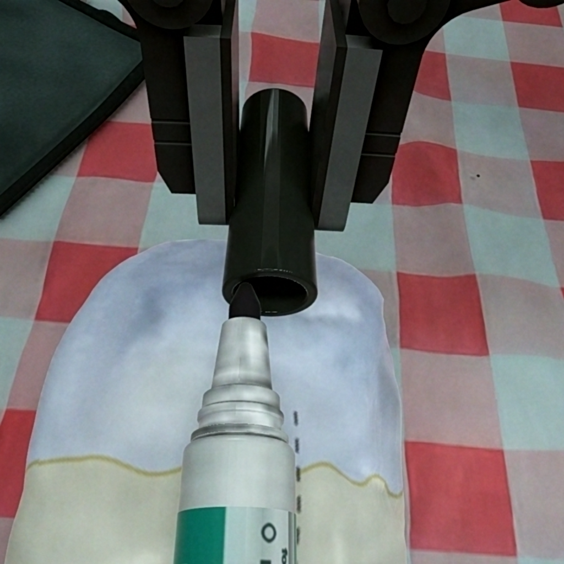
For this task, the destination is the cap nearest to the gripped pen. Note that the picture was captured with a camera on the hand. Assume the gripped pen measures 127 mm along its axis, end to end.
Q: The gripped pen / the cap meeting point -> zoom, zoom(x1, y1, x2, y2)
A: zoom(130, 230, 370, 470)
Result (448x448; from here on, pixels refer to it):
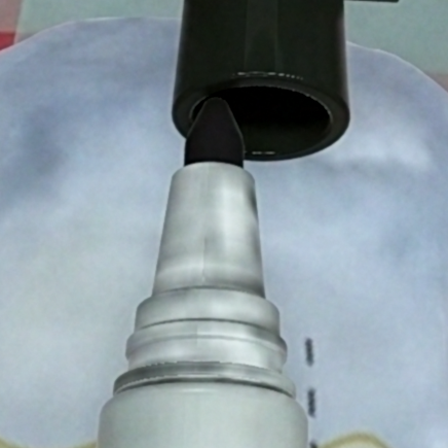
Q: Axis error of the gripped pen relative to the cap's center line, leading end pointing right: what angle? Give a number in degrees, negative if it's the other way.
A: -0.7
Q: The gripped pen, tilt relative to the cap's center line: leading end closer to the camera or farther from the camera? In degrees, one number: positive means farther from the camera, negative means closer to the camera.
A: -0.6
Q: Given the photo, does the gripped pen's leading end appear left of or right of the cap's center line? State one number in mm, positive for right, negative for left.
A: -4
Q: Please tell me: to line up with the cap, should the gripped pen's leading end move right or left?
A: Right
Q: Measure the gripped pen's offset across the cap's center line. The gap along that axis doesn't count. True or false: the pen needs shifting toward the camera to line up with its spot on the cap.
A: False
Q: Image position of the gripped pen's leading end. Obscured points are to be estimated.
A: (216, 101)
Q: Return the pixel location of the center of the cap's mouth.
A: (260, 122)
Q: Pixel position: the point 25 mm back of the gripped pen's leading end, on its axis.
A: (205, 387)
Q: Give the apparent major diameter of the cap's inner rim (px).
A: 139 px
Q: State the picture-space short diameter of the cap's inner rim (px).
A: 67 px
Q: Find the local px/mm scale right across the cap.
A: 11.0
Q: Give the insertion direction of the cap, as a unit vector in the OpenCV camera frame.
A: [0.01, -0.87, 0.50]
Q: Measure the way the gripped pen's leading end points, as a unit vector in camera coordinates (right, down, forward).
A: [0.00, -0.87, 0.49]
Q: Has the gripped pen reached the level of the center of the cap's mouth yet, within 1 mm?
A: Yes
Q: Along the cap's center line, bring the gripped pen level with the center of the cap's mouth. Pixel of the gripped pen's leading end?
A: (216, 99)
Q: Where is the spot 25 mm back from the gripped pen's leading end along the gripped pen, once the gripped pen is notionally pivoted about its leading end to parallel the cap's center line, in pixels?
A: (201, 386)
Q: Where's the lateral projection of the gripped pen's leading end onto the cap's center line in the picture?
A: (260, 124)
